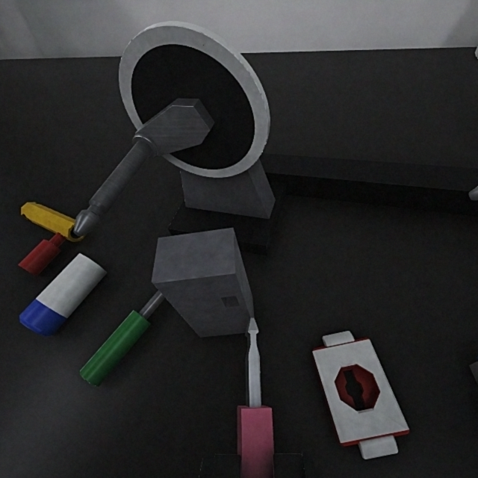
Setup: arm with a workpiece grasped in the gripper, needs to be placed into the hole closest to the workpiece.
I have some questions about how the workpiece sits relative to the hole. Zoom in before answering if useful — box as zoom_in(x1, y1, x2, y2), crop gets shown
zoom_in(160, 270, 330, 440)
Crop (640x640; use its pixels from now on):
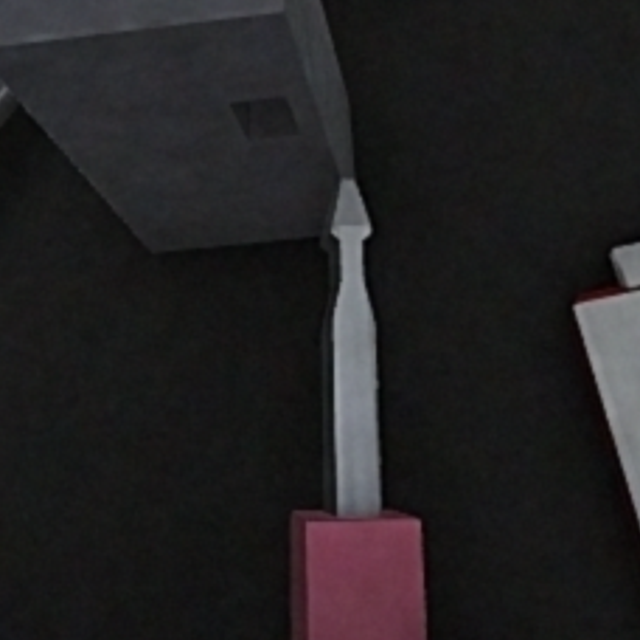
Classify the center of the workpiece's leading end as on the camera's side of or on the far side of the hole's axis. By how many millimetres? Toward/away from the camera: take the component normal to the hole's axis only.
camera's side, 0.4 mm
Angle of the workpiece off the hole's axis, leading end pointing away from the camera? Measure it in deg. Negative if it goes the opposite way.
-8
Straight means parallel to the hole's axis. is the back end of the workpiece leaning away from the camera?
yes
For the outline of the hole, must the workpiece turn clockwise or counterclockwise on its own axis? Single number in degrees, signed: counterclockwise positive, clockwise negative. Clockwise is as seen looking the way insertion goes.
15
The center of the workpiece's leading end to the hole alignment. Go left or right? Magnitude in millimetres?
left, 9.5 mm
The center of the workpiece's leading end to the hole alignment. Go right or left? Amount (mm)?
left, 9.5 mm
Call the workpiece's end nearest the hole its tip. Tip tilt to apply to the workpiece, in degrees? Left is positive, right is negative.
+3°
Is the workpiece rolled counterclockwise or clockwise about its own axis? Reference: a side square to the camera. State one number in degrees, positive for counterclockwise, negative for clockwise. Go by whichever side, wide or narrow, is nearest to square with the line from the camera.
-8
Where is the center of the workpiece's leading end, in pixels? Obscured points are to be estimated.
(343, 183)
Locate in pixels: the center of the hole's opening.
(266, 119)
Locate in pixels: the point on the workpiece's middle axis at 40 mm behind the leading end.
(353, 565)
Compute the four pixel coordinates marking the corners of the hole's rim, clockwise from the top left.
(228, 102), (285, 96), (300, 134), (247, 140)
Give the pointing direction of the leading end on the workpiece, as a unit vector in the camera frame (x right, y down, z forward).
[0.00, -0.88, 0.47]
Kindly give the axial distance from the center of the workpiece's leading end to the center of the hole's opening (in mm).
9.4 mm
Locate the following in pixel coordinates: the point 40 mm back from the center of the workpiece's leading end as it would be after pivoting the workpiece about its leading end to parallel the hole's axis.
(373, 565)
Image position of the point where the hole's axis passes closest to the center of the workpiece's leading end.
(268, 189)
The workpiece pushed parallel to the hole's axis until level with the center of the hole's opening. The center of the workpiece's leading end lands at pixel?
(338, 113)
